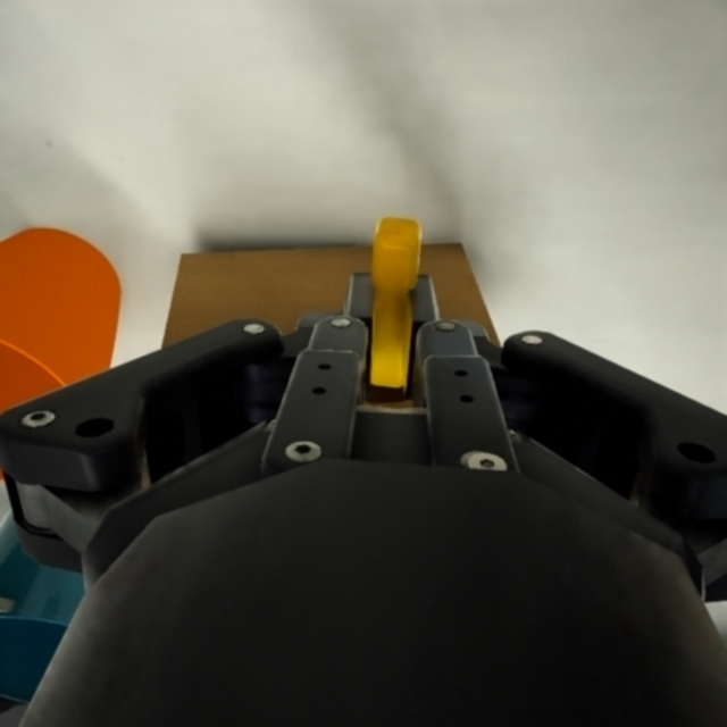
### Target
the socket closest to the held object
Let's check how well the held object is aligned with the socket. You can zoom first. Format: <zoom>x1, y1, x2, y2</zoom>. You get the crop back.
<zoom>290, 250, 470, 430</zoom>
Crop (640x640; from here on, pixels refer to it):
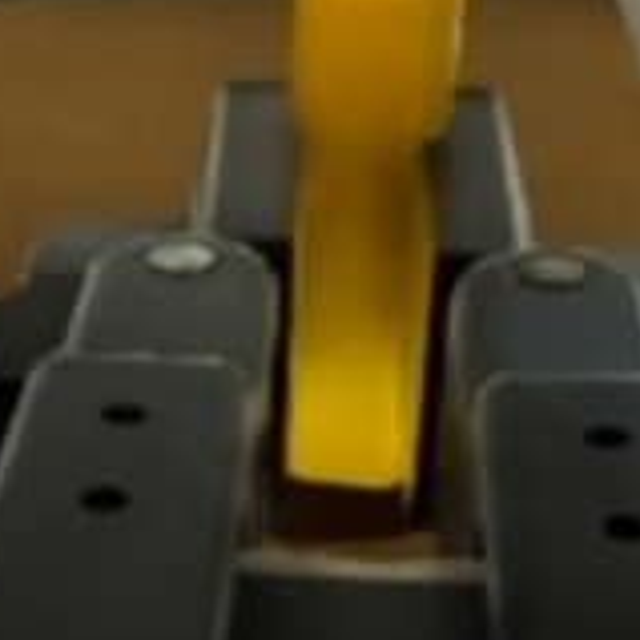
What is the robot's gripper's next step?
Turn the held object 12.8° counterclockwise, as seen from its back end. Move the held object 3 mm closer to the camera. Then slide it straight in.
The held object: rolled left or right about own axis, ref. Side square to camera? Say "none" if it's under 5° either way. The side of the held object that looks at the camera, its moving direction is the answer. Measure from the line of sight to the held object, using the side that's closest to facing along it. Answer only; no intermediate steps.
none
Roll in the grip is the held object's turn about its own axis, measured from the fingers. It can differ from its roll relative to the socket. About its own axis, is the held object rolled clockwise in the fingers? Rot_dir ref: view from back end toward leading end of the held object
yes
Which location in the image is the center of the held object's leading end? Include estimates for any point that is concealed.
[347, 450]
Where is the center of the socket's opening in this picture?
[339, 485]
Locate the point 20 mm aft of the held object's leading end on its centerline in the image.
[359, 273]
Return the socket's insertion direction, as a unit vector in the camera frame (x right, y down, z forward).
[-0.01, 0.75, 0.66]
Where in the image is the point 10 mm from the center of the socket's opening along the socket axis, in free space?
[343, 399]
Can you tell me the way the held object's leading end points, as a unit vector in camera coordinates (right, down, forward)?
[-0.02, 0.73, 0.68]
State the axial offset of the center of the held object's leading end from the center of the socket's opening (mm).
2
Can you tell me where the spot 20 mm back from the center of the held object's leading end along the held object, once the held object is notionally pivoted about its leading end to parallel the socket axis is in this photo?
[356, 269]
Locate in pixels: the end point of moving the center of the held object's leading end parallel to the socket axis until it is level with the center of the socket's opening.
[346, 463]
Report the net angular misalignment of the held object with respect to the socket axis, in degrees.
1.6
